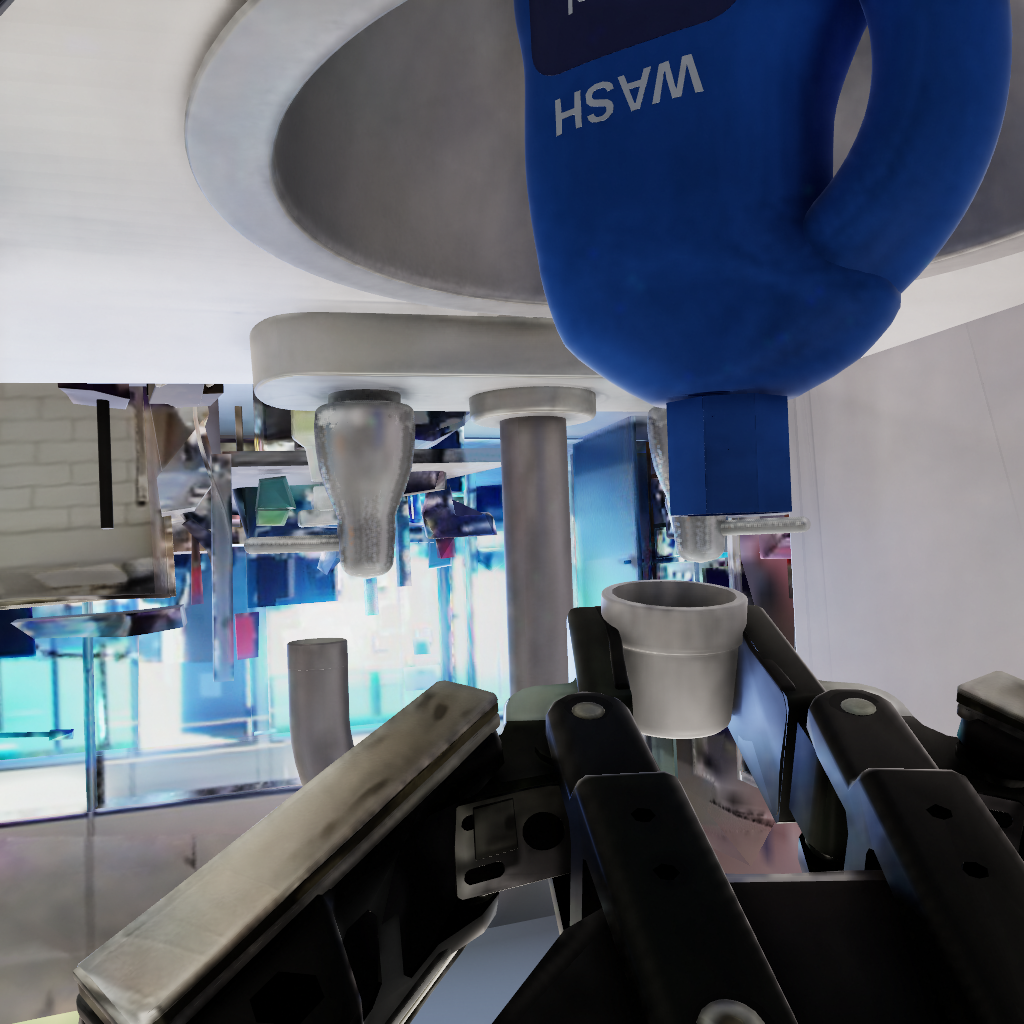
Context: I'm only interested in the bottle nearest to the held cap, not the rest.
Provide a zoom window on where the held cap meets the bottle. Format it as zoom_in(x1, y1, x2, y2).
zoom_in(530, 410, 920, 800)
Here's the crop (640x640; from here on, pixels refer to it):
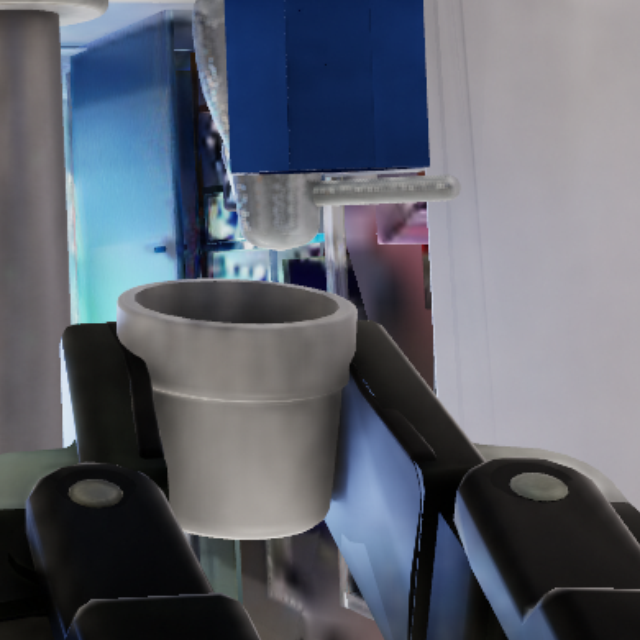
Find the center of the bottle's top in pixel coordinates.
(327, 172)
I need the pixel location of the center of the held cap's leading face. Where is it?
(235, 300)
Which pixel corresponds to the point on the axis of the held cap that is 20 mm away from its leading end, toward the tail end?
(230, 480)
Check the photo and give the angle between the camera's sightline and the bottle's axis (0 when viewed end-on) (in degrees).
89°
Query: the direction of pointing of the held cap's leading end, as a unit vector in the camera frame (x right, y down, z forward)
[0.01, -0.99, -0.12]
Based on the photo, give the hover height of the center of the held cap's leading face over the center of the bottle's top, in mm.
13.1 mm
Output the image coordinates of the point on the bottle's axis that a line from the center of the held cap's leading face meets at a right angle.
(333, 304)
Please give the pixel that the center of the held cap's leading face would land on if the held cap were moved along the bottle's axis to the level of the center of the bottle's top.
(230, 178)
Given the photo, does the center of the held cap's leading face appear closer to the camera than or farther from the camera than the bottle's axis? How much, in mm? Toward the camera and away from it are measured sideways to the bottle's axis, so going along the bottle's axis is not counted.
Hard to tell from this view: somewhere between 2.0 mm farther and 19.0 mm farther. I'd look again from closer, or from another side.
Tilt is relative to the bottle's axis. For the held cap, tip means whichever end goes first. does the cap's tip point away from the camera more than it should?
no
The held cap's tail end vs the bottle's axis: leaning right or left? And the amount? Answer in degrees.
Left, 5°
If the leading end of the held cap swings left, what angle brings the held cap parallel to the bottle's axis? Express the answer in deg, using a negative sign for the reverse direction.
+5
